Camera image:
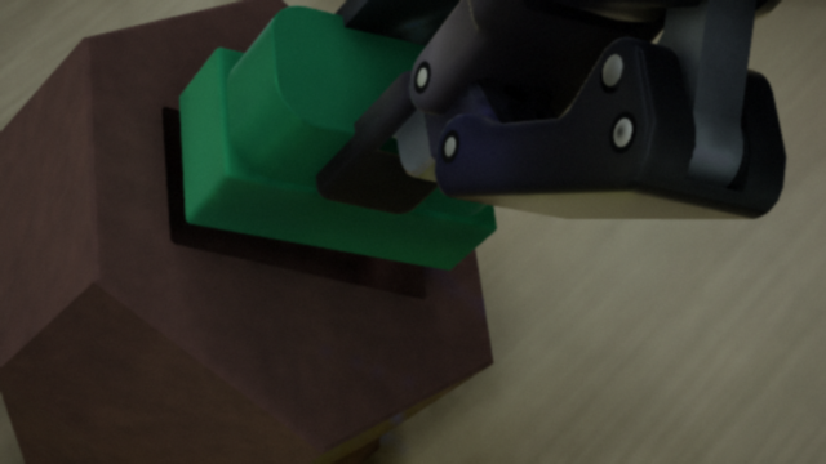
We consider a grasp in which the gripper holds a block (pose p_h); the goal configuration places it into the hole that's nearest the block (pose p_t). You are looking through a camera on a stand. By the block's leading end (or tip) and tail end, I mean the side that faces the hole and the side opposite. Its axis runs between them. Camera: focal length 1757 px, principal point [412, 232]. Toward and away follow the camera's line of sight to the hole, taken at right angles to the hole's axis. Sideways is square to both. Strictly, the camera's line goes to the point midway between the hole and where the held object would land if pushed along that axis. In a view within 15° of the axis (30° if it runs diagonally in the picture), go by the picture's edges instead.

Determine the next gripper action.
Swing the block's tail end 4.1° toward the bottom of the picture and 4.6° to the far side, pivoting on its leading end. Then guide it straight in.
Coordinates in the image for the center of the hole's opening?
[297, 205]
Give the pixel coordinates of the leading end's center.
[318, 184]
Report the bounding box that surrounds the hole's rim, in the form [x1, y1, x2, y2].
[161, 105, 426, 300]
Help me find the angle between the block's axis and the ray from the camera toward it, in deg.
42.2°
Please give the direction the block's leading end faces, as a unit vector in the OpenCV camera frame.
[-0.50, 0.47, 0.73]
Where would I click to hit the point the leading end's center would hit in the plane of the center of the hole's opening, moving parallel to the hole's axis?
[295, 203]
